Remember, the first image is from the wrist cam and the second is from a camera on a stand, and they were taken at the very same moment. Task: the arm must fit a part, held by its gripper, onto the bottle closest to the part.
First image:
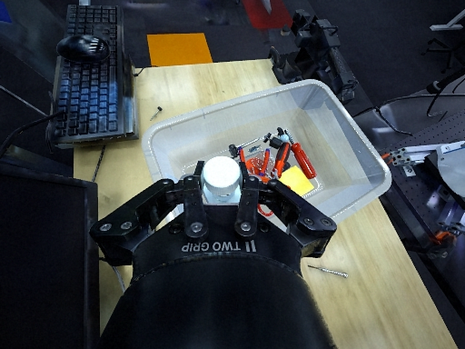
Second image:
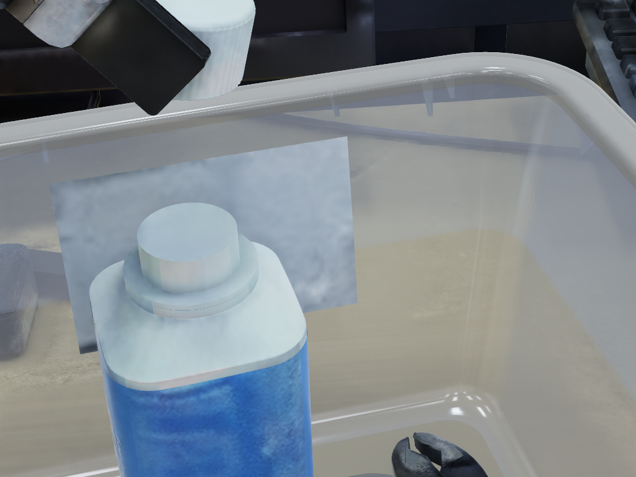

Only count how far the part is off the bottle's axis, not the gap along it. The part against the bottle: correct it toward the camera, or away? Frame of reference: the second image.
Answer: toward the camera
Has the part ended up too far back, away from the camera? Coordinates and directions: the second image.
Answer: Yes
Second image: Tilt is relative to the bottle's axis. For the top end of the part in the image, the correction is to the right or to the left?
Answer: left
